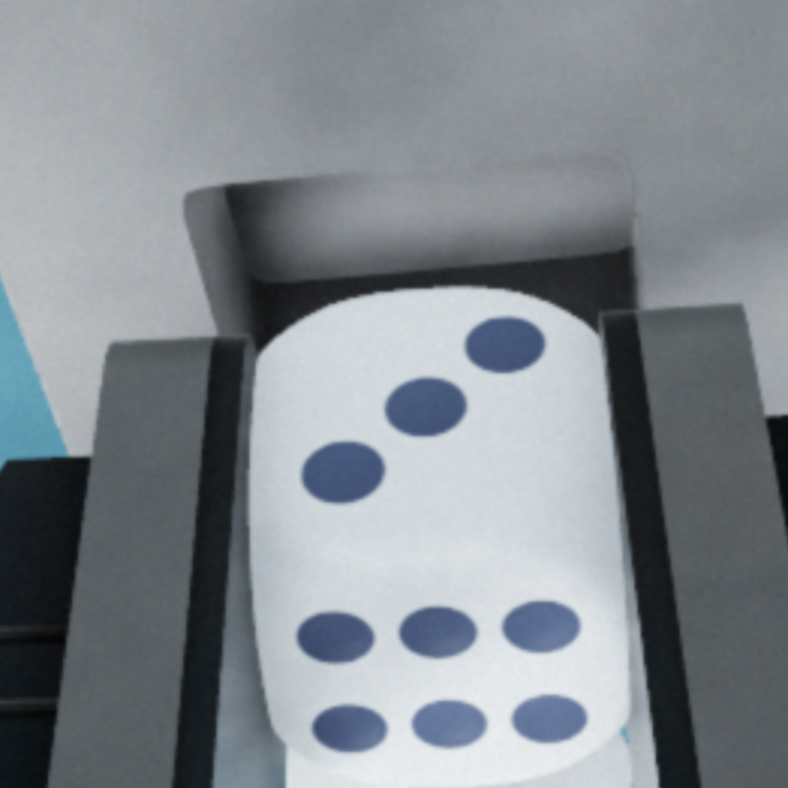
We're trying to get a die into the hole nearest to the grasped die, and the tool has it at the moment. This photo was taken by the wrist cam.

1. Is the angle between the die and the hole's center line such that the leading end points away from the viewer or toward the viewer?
Away

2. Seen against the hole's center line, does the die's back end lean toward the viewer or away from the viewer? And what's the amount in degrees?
Toward, 11°

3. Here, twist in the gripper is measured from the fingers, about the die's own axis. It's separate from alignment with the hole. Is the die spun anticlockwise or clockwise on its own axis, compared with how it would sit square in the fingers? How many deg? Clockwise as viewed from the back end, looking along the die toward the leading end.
Anticlockwise, 1°

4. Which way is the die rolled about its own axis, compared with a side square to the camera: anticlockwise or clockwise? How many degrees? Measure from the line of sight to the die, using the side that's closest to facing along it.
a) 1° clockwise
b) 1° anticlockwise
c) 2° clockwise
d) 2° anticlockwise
d

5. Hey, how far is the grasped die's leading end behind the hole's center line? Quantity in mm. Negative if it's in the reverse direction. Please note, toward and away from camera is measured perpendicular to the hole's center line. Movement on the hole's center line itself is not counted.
-3.0

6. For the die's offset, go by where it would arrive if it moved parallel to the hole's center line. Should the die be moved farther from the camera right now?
Yes

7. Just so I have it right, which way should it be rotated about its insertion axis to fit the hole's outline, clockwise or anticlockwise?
Anticlockwise
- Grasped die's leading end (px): (433, 402)
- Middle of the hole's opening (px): (426, 300)
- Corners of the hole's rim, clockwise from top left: (174, 188), (630, 146), (654, 402), (248, 436)
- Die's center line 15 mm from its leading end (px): (446, 631)
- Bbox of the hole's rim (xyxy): [174, 146, 654, 436]
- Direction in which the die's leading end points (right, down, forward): [0.00, -0.60, 0.80]
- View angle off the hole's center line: 54°
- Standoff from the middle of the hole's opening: 8.7 mm
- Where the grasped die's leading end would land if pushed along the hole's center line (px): (428, 267)
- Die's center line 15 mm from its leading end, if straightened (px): (443, 666)
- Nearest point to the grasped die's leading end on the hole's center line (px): (431, 435)
